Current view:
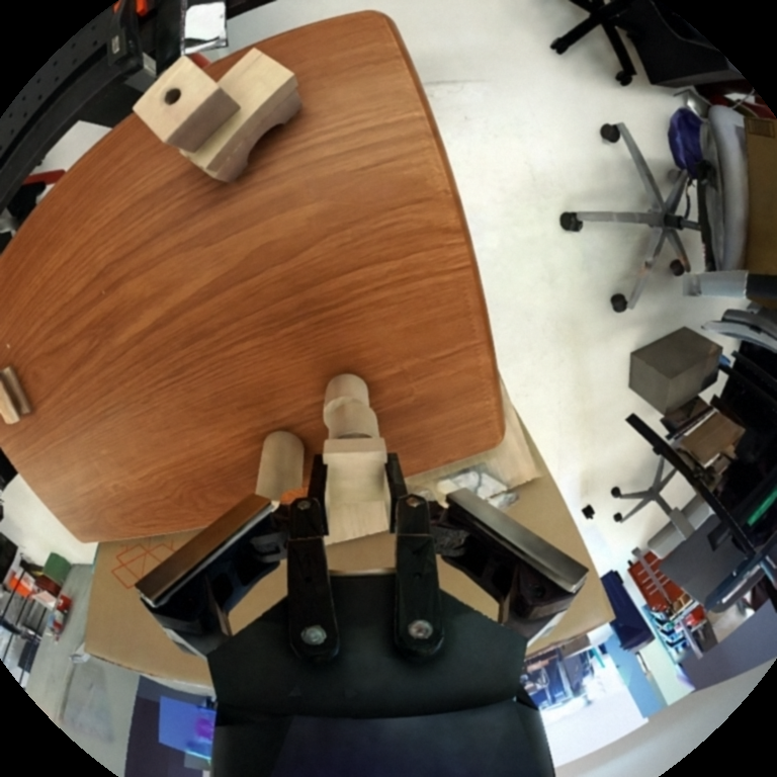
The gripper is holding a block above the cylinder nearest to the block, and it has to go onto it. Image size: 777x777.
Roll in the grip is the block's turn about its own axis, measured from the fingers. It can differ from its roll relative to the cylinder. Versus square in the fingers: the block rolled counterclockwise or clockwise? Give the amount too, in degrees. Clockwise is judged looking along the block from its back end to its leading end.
counterclockwise, 2°
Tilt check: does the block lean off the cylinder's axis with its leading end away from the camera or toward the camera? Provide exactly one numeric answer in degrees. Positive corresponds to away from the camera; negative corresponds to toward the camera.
10
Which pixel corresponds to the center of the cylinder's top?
(354, 453)
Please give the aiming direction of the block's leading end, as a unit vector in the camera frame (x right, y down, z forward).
[-0.11, -0.31, 0.94]
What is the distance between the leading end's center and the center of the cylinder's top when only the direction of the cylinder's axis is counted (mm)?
7.5 mm
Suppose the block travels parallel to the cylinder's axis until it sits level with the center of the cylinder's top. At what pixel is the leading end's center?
(355, 453)
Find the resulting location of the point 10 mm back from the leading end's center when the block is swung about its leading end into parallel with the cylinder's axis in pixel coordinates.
(356, 476)
